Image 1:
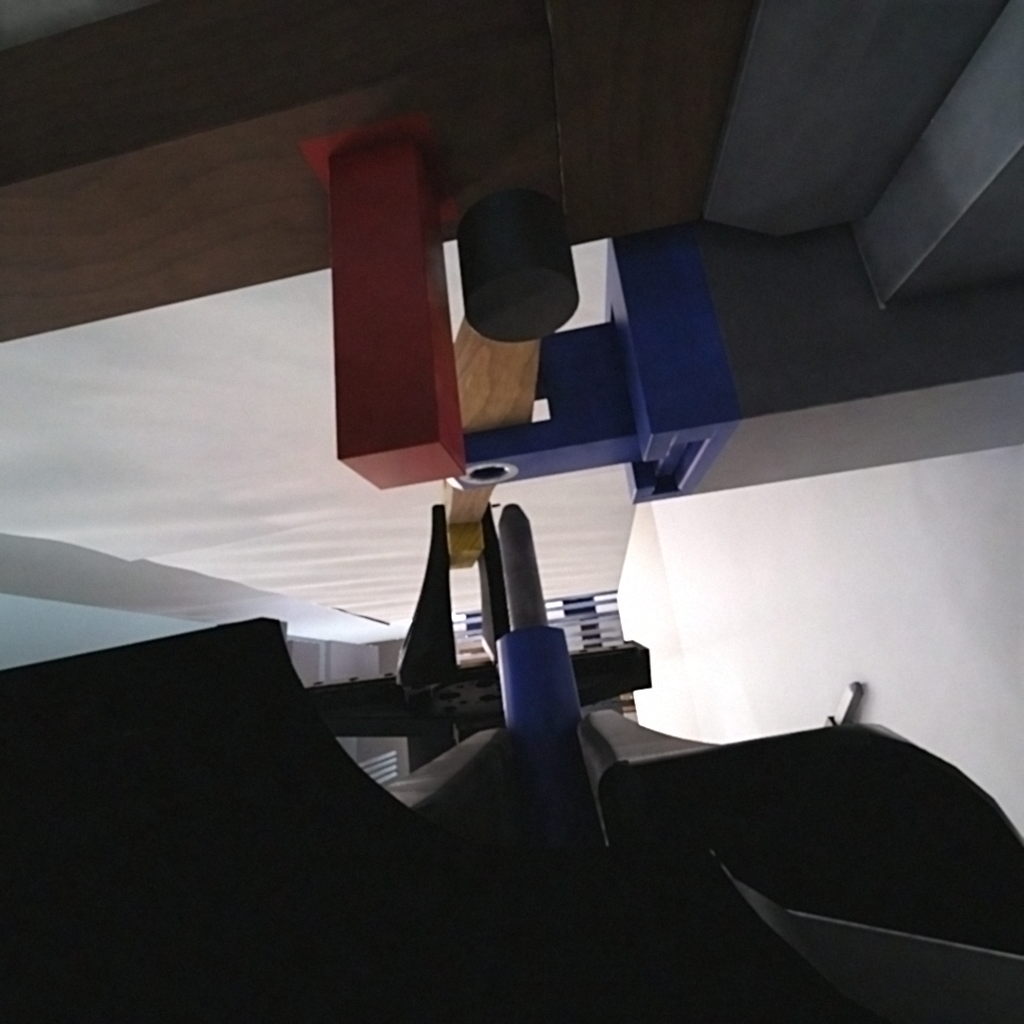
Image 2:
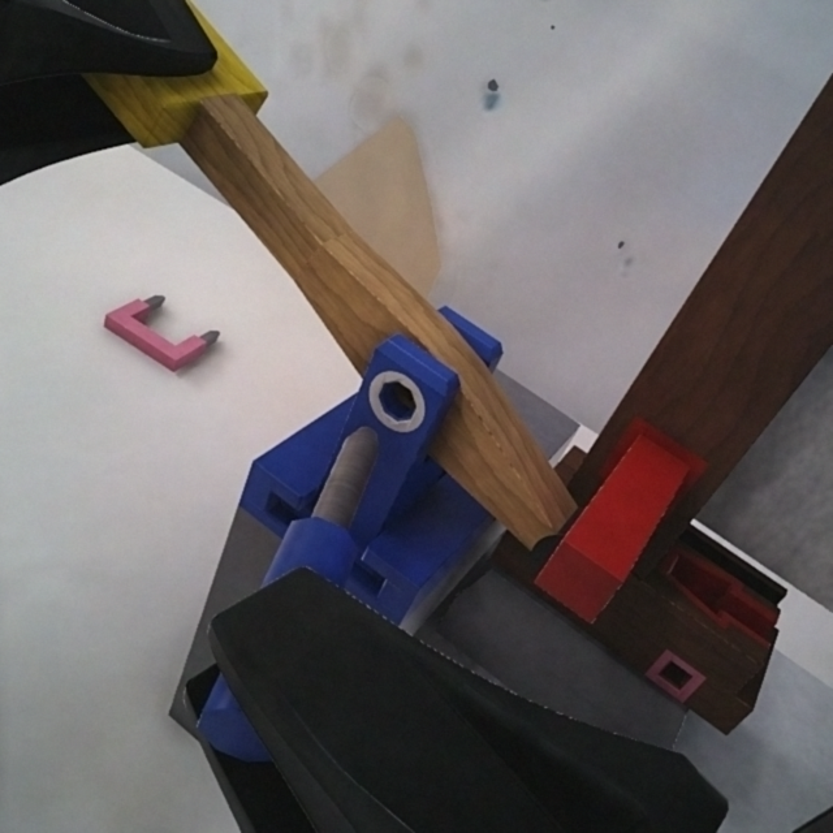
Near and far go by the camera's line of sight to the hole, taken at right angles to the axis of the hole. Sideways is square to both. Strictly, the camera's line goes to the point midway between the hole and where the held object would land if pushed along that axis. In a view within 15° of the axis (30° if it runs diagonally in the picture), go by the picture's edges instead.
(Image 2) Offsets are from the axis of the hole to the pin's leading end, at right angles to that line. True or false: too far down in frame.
True
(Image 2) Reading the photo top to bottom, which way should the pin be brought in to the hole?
Toward the top
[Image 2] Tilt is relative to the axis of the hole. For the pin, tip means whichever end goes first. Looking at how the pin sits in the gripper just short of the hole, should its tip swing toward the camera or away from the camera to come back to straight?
Its tip should swing 5° toward the camera.
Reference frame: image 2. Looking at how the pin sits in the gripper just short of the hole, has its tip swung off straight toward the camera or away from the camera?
Its tip has swung 5° away from the camera.
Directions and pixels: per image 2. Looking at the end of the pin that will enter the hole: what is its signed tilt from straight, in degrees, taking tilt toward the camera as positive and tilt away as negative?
-5°
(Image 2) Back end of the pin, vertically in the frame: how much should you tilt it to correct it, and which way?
20°, up
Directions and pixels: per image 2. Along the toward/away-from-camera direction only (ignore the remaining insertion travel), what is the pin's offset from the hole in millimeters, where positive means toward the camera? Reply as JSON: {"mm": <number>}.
{"mm": -4.1}
